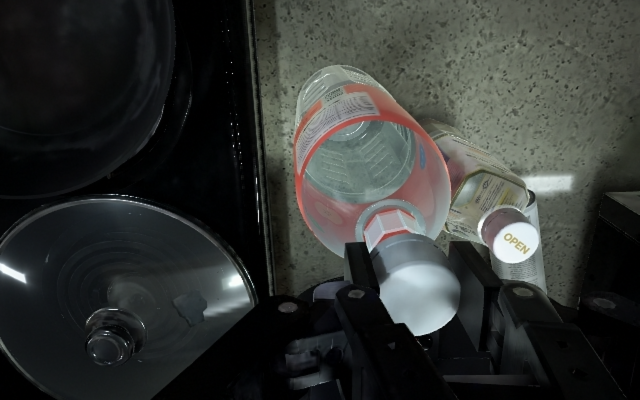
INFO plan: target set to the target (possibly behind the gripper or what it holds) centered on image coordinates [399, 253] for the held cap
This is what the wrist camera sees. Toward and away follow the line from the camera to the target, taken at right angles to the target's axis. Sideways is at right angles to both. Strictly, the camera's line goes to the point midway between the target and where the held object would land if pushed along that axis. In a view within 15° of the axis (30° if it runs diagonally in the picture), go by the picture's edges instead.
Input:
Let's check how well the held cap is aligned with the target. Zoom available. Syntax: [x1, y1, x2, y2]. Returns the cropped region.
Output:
[290, 180, 470, 360]
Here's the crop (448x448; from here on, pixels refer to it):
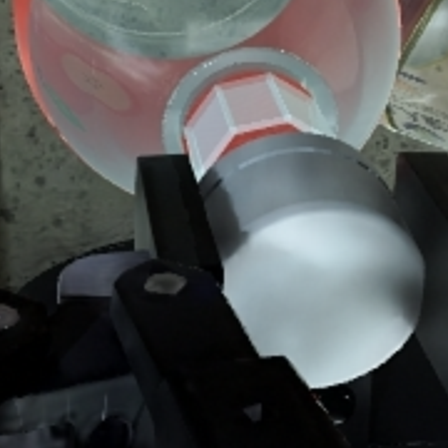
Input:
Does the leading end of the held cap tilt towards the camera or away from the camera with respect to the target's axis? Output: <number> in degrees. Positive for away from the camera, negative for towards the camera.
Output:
-0.7
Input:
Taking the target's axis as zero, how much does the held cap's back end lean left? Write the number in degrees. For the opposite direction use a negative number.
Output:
0.3
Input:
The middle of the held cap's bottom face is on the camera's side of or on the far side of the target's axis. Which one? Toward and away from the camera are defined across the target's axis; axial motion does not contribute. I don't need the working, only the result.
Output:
camera's side
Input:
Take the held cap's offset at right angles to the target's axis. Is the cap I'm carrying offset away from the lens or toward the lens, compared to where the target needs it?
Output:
It's offset toward the lens.
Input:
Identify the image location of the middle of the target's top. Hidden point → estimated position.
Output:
(271, 183)
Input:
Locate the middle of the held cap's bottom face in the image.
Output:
(286, 222)
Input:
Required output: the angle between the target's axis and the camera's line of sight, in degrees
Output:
31.4
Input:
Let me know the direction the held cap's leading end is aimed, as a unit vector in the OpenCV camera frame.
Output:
[-0.04, -0.40, 0.92]
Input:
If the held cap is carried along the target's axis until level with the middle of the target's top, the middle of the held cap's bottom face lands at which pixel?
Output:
(260, 155)
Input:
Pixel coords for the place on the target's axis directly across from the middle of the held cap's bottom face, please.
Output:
(298, 253)
